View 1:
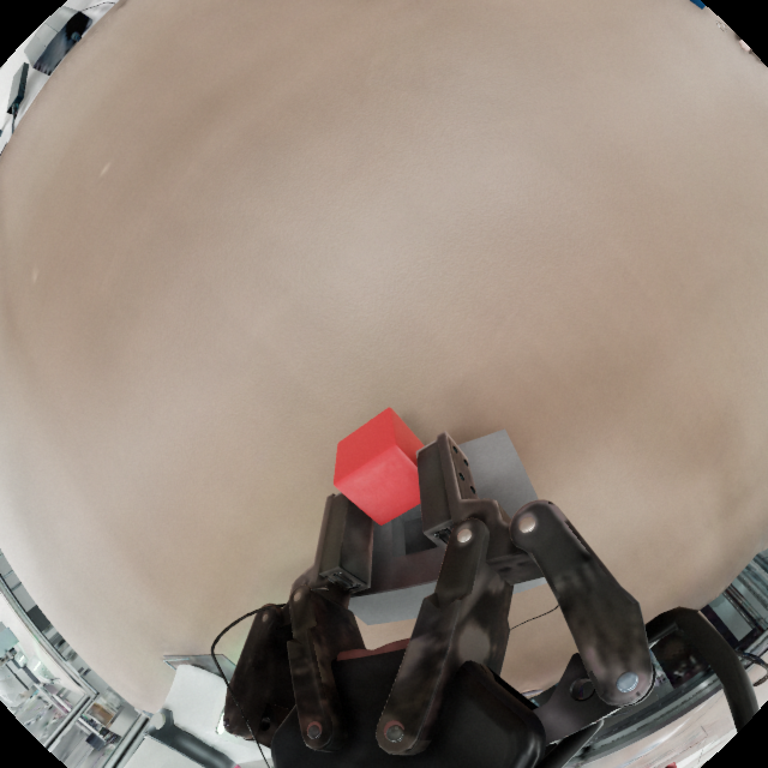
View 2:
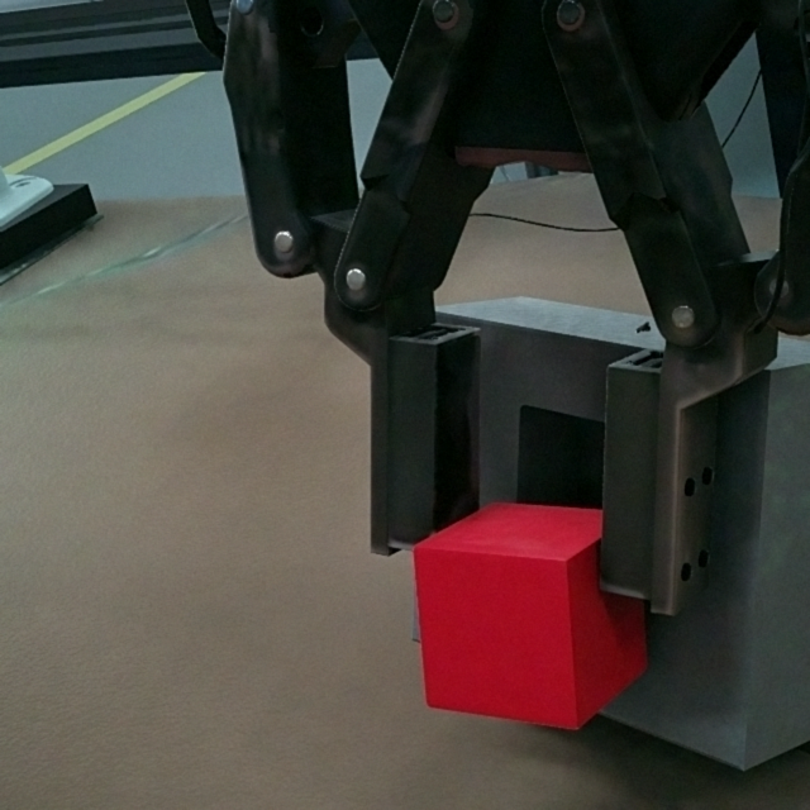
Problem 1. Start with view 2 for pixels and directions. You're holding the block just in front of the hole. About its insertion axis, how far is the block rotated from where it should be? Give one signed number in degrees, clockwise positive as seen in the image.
-5°
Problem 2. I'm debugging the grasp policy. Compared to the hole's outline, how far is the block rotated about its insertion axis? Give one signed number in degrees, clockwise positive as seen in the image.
-5°
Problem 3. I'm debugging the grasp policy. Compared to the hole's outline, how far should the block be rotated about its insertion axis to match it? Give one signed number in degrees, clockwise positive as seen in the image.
5°
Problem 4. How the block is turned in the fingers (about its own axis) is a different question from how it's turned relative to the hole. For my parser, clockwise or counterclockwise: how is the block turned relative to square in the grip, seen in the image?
counterclockwise
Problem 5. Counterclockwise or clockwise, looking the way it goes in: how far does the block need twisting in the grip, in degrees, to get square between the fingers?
clockwise, 6 degrees
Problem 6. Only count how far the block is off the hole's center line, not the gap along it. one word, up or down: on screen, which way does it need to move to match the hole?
up
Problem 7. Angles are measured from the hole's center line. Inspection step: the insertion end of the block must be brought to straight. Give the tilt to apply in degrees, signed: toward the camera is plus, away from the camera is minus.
14°
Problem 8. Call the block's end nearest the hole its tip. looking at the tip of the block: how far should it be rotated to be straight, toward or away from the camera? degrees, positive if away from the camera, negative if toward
-14°
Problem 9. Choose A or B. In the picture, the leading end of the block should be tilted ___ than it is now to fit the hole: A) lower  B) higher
A
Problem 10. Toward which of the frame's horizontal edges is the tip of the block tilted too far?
Toward the top edge
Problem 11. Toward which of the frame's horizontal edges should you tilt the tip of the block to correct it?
Toward the bottom edge
